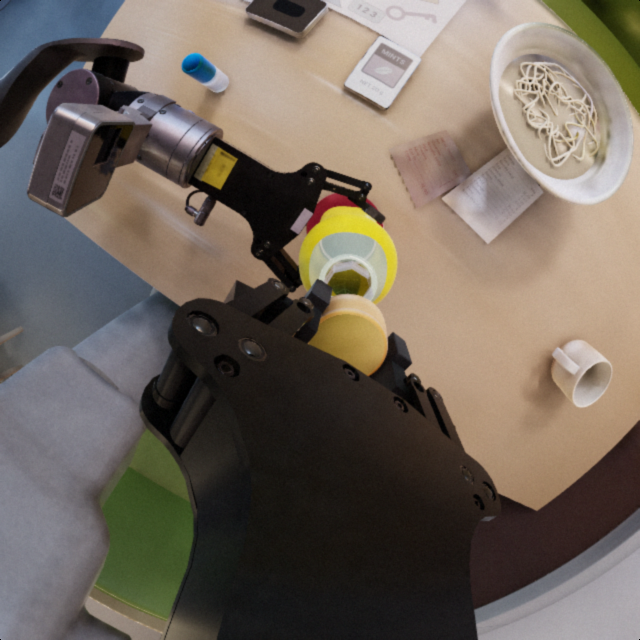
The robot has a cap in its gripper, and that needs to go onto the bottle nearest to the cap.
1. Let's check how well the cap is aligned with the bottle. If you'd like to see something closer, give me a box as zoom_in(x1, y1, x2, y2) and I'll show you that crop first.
zoom_in(260, 220, 420, 380)
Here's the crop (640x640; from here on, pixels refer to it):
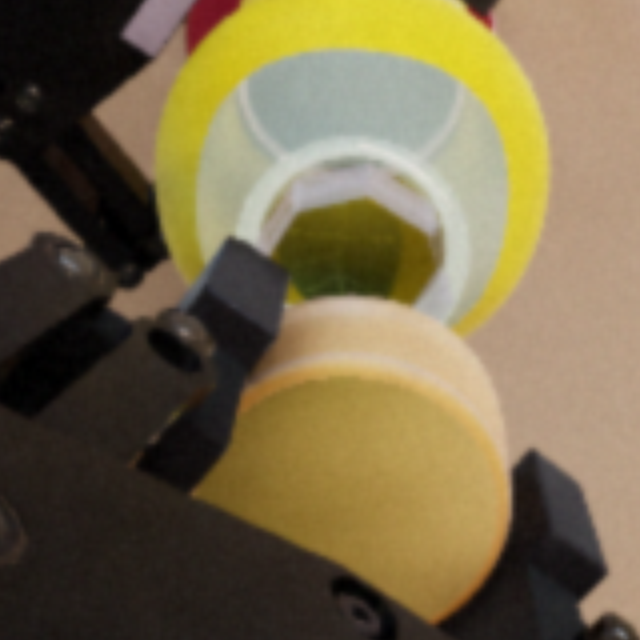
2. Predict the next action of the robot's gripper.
Shift the cap 6.1 mm nearer to the camera. Then slide it straight on.
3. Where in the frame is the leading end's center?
(349, 439)
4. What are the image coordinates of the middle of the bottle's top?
(351, 285)
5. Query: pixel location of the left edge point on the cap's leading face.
(196, 436)
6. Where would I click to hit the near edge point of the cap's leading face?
(350, 293)
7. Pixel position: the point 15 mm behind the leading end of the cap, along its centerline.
(346, 509)
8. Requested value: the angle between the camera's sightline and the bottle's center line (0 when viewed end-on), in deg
17.8°
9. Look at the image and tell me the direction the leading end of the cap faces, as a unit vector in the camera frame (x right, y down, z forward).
[0.09, -0.40, 0.91]
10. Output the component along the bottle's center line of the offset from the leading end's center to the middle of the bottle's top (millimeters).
32.6 mm
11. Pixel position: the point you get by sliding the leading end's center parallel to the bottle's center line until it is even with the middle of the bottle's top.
(350, 330)
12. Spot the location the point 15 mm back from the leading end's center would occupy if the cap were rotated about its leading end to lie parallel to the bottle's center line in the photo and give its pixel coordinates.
(348, 508)
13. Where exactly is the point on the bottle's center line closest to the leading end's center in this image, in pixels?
(350, 384)
